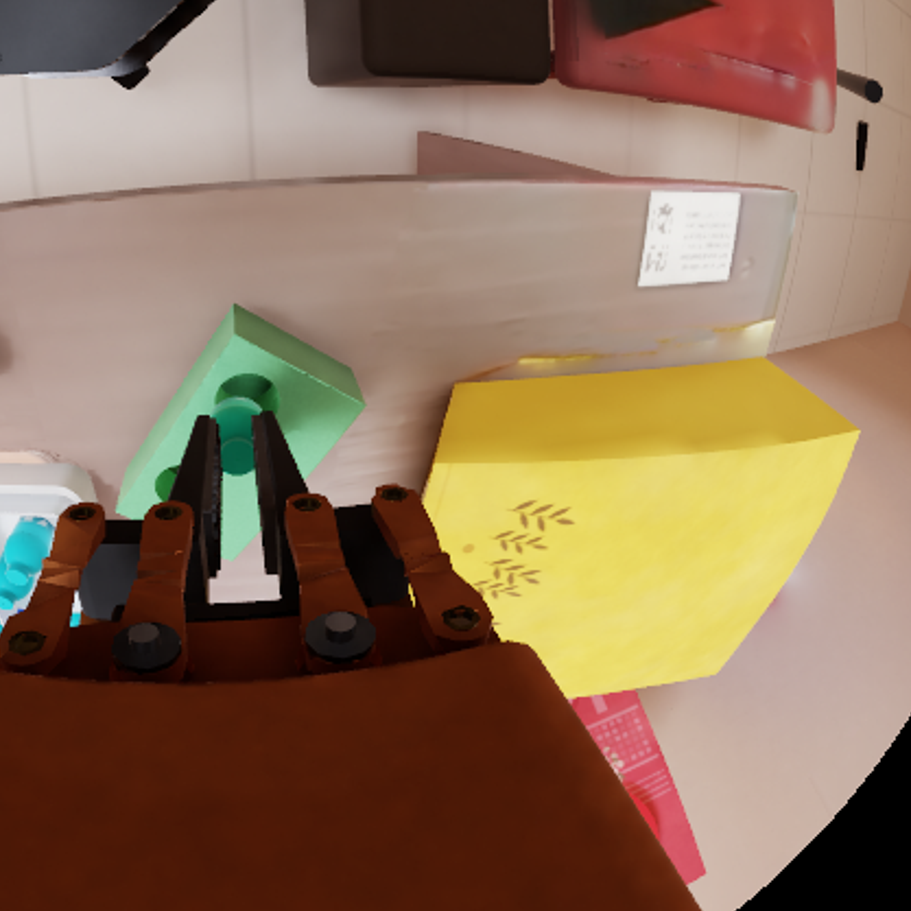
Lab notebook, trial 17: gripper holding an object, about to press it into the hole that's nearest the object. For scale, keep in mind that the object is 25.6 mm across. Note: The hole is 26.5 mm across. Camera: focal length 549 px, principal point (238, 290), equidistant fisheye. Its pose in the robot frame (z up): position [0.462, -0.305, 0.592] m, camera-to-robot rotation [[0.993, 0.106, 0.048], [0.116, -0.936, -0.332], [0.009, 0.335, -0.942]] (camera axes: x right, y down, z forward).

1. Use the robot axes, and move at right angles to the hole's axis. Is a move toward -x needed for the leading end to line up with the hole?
No

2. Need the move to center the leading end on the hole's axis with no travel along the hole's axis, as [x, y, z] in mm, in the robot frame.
[3.2, 8.4, 0.0]

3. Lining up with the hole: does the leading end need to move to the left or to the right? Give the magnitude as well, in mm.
4.3 mm right

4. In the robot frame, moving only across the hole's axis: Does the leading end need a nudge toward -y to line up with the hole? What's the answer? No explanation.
No

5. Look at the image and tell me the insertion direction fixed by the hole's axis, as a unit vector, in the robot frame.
[0.00, 0.00, -1.00]

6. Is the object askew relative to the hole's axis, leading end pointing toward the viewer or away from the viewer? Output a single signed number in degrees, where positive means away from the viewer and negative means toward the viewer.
+16.9

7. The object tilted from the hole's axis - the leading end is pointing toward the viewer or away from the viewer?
Away

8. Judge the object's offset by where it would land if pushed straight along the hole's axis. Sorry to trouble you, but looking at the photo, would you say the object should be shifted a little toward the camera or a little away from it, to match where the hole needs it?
toward
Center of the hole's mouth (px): (247, 402)
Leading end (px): (237, 424)
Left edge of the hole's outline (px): (214, 403)
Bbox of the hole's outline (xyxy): [214, 373, 279, 428]
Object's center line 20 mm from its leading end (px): (237, 439)
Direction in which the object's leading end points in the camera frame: [-0.01, -0.05, 1.00]
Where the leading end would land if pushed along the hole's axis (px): (237, 418)
